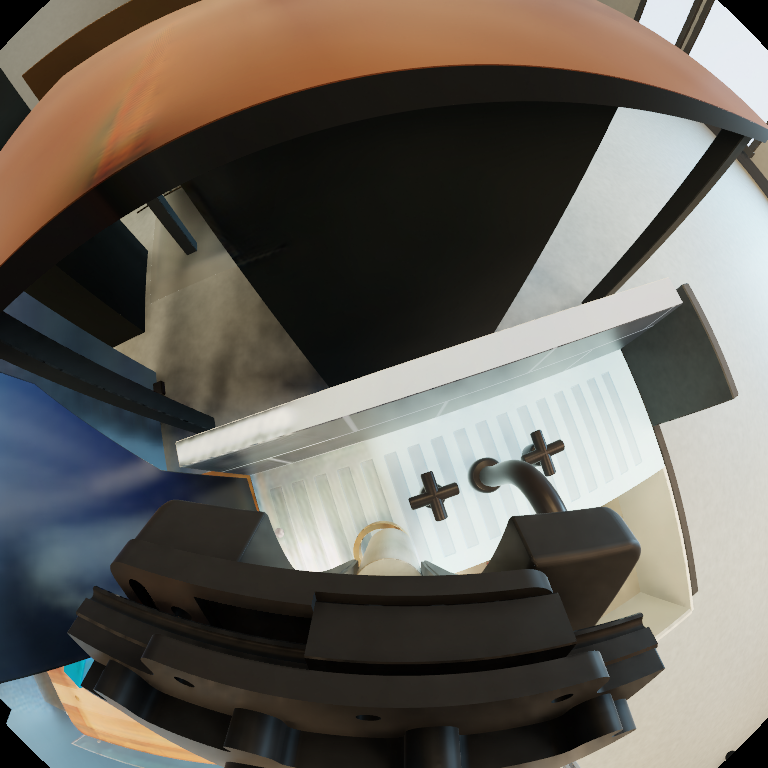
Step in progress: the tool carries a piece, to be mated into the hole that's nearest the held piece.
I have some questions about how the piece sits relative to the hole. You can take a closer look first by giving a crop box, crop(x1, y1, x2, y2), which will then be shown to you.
crop(300, 490, 430, 620)
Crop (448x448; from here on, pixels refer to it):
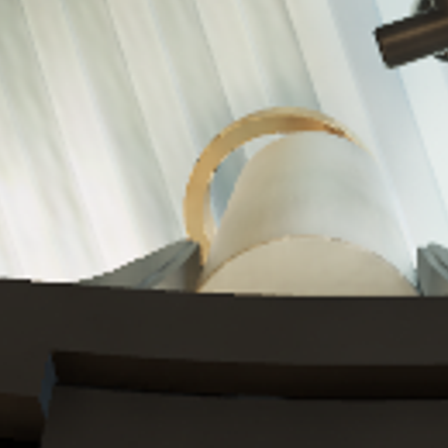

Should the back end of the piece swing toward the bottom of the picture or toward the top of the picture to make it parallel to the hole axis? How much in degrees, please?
0.7 deg up

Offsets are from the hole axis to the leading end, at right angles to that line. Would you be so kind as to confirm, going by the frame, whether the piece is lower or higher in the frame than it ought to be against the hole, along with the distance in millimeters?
Higher, 4.2 mm

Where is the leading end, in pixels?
(311, 207)

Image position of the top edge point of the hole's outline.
(285, 133)

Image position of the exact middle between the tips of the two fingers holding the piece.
(299, 267)

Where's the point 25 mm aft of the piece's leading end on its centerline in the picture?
(310, 236)

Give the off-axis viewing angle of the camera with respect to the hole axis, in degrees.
11.3

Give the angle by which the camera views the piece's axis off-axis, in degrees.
11.6

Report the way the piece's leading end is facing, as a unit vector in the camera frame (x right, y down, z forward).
[0.02, 0.27, 0.96]

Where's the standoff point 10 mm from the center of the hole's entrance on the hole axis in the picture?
(283, 222)

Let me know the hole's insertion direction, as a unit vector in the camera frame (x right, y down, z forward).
[0.03, 0.28, 0.96]

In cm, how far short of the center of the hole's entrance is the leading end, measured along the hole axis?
Hard to tell when looking along the axis: probably 0.40 to 2.90 cm. A side view would help.

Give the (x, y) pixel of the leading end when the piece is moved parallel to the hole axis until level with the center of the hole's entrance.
(312, 191)

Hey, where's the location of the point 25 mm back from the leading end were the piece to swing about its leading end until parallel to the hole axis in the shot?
(310, 234)
